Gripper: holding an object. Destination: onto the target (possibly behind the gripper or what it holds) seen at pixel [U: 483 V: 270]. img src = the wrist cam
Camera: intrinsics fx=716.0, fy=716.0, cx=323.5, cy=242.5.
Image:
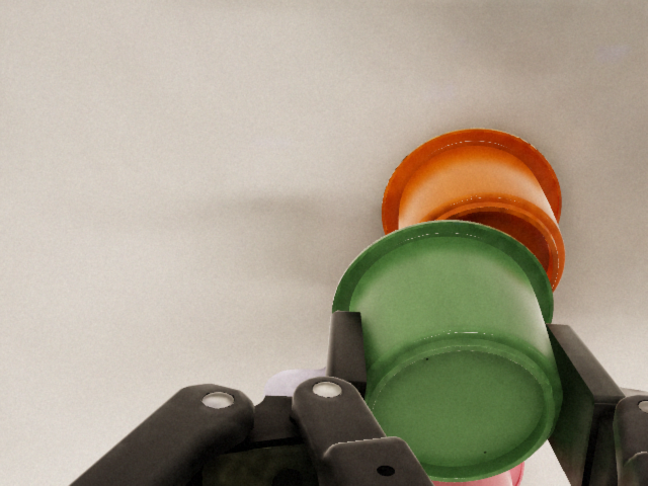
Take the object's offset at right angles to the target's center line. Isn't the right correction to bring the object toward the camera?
Yes

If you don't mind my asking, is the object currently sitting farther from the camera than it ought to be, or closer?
farther

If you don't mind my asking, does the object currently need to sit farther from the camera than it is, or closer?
closer

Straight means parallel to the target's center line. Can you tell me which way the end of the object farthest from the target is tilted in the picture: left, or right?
Right

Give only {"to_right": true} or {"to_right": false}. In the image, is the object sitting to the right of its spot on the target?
{"to_right": false}
